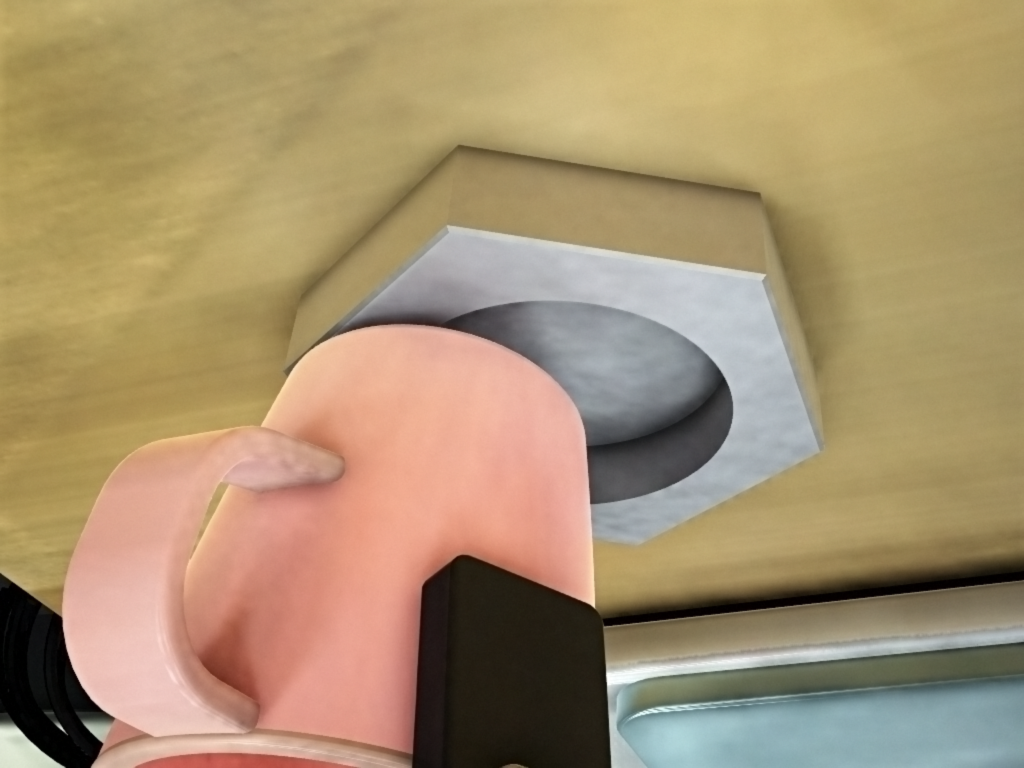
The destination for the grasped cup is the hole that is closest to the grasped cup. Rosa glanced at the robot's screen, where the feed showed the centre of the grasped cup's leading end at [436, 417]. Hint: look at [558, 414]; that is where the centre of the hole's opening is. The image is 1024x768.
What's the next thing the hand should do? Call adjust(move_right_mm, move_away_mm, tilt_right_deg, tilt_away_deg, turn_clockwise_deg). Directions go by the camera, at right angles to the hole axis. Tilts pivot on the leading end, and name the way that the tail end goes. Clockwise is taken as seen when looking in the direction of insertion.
adjust(19.2, 1.3, 4, 0, 0)
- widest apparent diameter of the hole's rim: 347 px
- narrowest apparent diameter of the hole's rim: 202 px
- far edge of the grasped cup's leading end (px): [434, 497]
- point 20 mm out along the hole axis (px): [552, 522]
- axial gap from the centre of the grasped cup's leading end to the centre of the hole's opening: 4 mm
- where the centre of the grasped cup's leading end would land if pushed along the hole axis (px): [439, 398]
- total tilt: 4°
